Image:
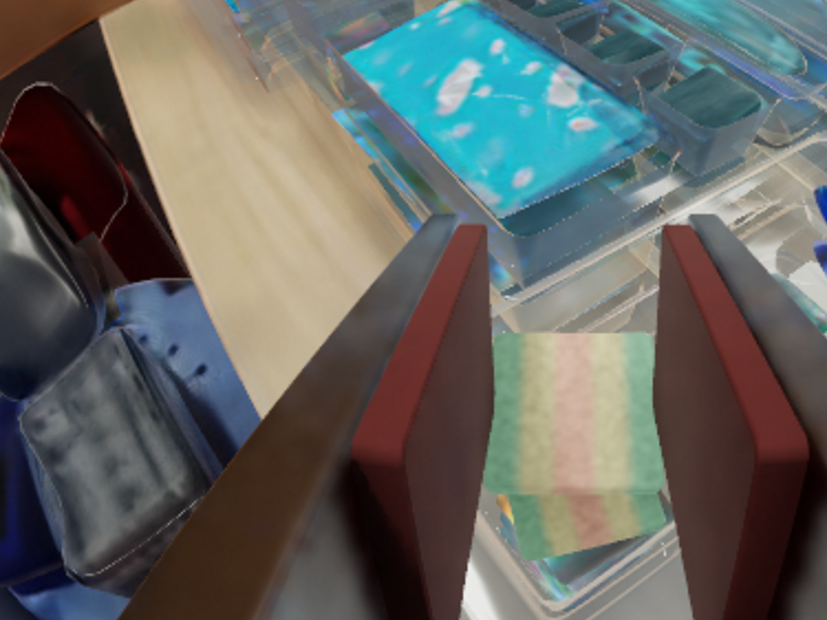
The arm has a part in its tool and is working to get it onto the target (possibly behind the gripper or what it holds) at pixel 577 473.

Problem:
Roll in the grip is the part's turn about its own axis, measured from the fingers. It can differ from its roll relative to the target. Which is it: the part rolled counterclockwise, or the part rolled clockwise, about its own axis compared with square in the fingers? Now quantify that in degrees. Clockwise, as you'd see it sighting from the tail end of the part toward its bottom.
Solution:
0°
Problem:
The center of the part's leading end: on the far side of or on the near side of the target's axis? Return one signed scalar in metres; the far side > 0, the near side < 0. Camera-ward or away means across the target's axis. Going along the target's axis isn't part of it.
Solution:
0.0013
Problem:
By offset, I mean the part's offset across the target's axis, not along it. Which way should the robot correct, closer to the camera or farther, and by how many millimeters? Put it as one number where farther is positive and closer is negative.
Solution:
-1.3 mm
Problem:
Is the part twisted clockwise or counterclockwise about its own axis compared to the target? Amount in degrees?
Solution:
14° clockwise
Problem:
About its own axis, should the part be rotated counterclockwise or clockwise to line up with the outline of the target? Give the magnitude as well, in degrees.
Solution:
14° counterclockwise
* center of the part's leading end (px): (573, 415)
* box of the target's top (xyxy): [491, 393, 669, 560]
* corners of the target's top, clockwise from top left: (491, 423), (625, 393), (669, 523), (522, 560)
